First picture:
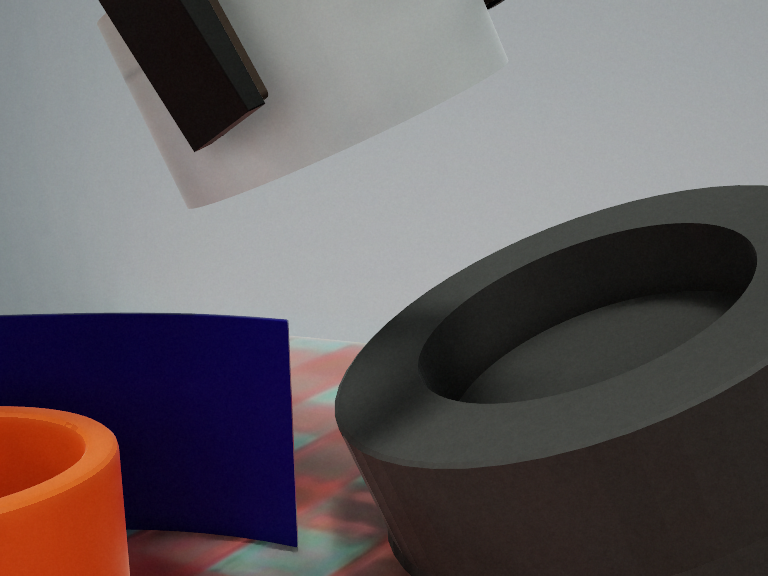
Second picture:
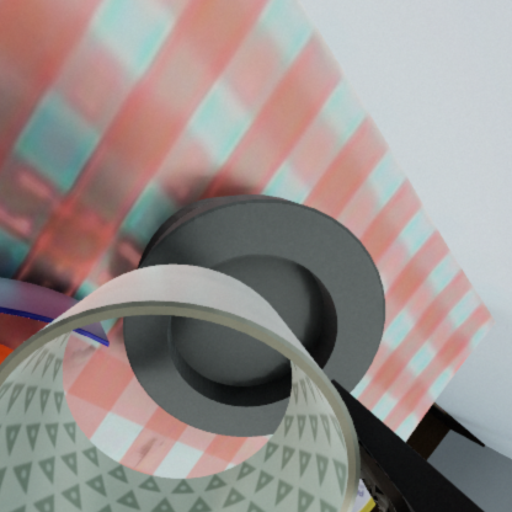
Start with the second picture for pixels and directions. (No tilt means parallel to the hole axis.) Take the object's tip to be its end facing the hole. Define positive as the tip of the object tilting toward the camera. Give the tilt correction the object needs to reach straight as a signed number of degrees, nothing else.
6

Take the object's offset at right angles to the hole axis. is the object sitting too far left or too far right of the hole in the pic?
too far left

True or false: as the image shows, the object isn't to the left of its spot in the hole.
False

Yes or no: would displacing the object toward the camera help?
No
